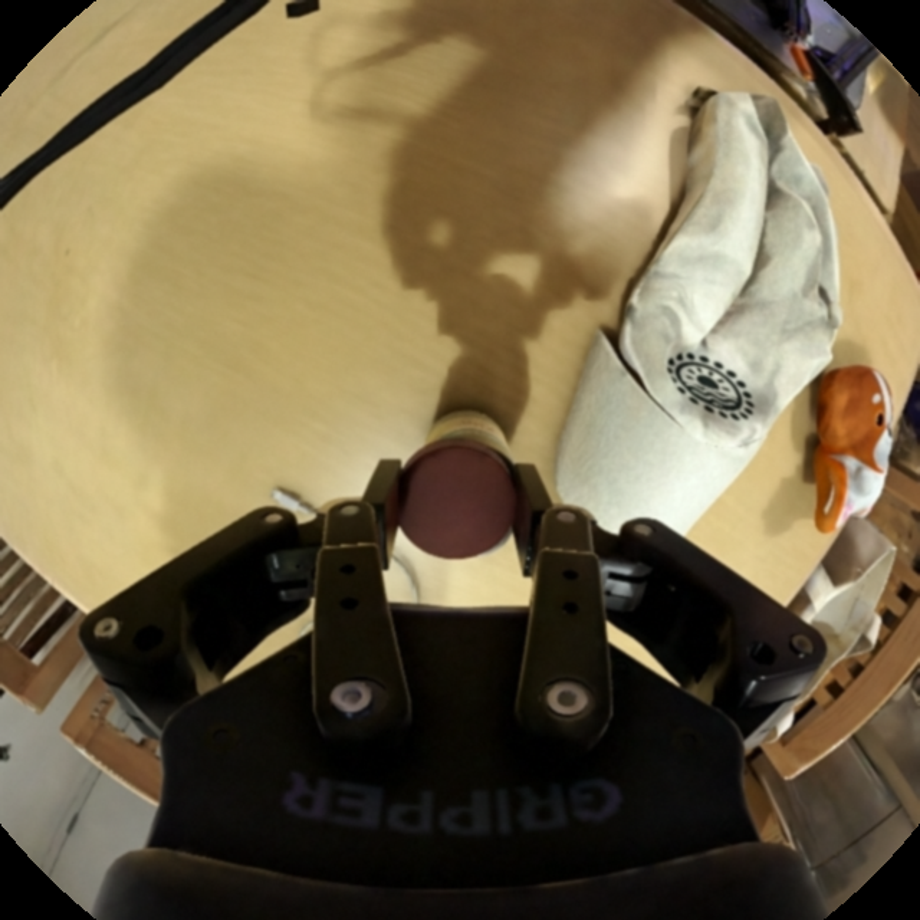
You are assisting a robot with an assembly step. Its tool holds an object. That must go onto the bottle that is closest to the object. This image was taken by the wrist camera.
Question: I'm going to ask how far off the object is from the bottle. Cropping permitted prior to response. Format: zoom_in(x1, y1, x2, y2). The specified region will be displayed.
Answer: zoom_in(320, 360, 560, 600)
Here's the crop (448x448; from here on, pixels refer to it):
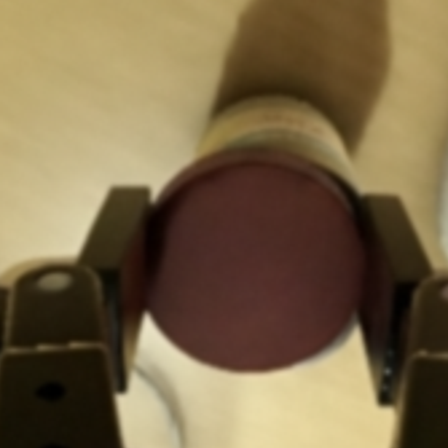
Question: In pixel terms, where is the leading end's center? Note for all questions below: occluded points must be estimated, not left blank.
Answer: [251, 252]
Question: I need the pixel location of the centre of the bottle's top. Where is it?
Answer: [282, 301]
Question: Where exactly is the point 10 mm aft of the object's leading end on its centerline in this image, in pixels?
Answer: [251, 274]
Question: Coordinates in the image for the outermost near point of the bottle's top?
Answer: [278, 223]
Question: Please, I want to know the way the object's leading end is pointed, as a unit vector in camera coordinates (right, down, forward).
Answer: [-0.02, -0.30, 0.95]
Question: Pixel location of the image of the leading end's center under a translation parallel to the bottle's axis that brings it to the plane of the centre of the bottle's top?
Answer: [250, 232]
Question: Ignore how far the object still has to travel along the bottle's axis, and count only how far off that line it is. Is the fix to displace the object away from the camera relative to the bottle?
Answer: Yes
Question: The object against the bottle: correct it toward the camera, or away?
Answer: away
